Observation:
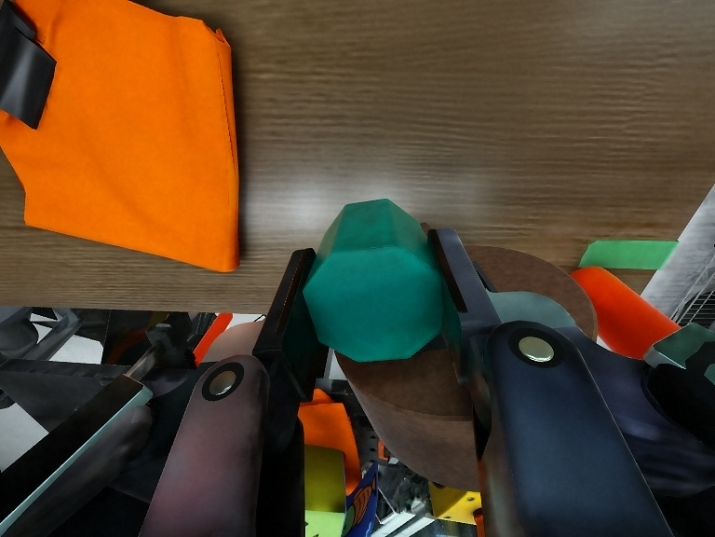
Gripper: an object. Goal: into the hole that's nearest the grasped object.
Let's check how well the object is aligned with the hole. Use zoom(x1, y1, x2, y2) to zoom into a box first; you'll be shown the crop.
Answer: zoom(210, 137, 610, 537)
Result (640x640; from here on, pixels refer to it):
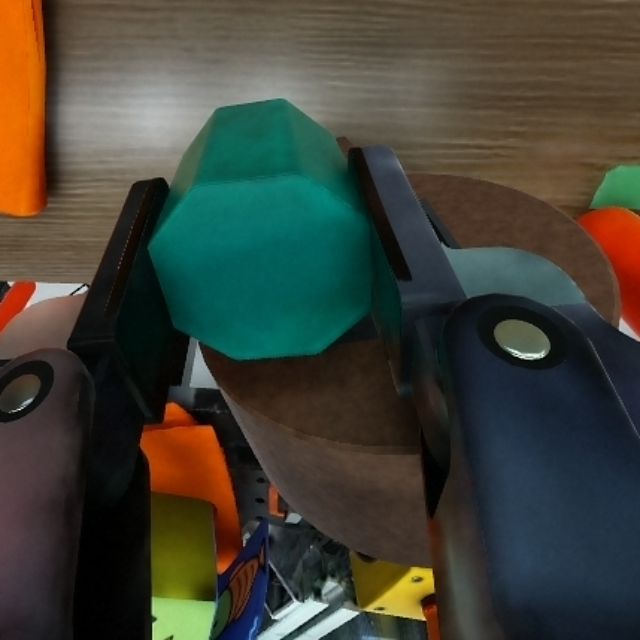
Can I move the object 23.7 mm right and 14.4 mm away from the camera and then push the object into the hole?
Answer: Not yet. Swing the object's rear end 10 degrees left, pivoting on its leading end. Then make that move, and slide it straight in.
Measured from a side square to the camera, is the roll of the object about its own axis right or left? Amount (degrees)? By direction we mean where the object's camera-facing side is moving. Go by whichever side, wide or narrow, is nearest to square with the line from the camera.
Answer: left, 3 degrees
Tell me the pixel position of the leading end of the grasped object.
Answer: [272, 286]
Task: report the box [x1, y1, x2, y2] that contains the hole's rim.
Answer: [288, 203, 492, 344]
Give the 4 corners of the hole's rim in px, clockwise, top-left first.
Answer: [288, 236], [420, 203], [492, 307], [298, 344]
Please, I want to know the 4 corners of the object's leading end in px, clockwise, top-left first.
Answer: [236, 240], [304, 233], [326, 354], [228, 361]
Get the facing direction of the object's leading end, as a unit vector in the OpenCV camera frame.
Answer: [0.16, 0.86, 0.48]
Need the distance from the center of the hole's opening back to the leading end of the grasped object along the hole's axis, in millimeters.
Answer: 12.8 mm
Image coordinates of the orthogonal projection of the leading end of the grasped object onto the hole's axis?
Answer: [359, 225]
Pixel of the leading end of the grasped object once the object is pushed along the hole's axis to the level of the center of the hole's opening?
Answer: [287, 325]
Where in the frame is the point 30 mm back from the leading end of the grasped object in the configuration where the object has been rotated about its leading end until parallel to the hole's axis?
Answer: [229, 172]
